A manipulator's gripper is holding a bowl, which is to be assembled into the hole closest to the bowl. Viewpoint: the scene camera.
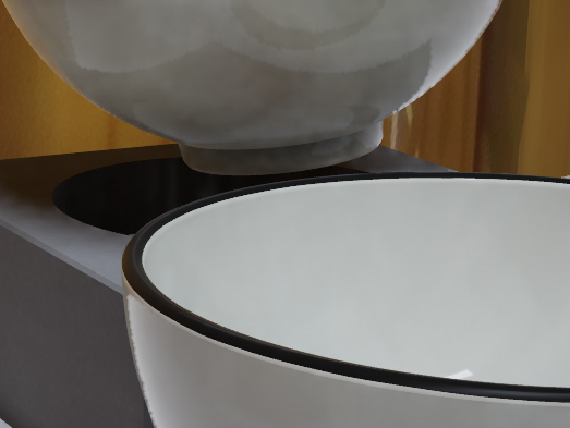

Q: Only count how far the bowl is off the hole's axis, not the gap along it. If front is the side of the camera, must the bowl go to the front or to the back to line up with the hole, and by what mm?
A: To the back, 6 mm.
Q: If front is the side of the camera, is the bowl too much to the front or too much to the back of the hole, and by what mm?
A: Too much to the front, 6 mm.
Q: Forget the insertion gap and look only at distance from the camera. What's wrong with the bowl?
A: Too close to the camera.
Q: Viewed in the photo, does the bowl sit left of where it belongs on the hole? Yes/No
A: No
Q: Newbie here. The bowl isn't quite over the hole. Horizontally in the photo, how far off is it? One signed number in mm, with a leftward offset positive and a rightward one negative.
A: -8 mm
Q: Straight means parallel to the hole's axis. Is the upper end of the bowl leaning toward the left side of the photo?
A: Yes
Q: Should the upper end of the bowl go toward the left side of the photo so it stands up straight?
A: No
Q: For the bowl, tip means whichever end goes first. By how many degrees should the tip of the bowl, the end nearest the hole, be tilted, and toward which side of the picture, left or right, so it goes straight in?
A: 8° to the left
